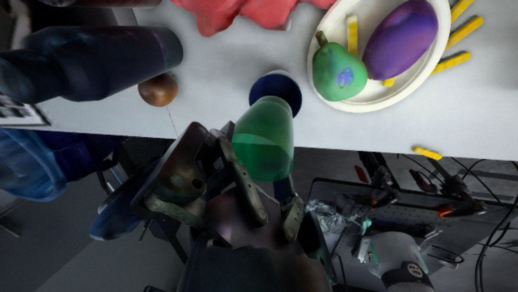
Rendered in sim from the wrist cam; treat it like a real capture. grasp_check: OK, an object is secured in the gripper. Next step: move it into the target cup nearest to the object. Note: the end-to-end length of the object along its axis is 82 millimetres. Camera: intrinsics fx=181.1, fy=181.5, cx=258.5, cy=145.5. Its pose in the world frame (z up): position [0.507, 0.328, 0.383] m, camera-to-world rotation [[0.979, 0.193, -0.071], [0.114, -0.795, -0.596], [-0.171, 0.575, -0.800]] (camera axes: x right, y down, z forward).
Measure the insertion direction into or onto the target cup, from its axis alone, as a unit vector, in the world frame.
[0.00, 0.00, -1.00]
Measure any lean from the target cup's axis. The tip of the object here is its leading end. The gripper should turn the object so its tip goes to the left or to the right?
So the tip goes to the left.
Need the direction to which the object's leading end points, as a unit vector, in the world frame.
[0.07, 0.24, -0.97]
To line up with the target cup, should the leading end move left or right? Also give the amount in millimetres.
Left, 0.8 mm
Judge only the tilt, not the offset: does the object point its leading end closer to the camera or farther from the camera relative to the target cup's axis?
Closer
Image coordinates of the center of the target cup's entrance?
(274, 101)
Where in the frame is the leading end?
(272, 112)
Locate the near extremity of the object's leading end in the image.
(276, 96)
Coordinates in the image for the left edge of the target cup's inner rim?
(250, 95)
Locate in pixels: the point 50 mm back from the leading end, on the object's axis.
(263, 139)
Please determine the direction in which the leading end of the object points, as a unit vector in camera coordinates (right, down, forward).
[0.26, -0.73, 0.63]
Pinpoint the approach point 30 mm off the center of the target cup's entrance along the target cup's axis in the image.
(272, 109)
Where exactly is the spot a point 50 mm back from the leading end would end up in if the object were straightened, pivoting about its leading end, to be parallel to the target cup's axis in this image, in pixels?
(267, 132)
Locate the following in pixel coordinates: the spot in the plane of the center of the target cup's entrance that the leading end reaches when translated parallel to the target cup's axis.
(275, 101)
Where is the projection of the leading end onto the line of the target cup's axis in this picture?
(272, 112)
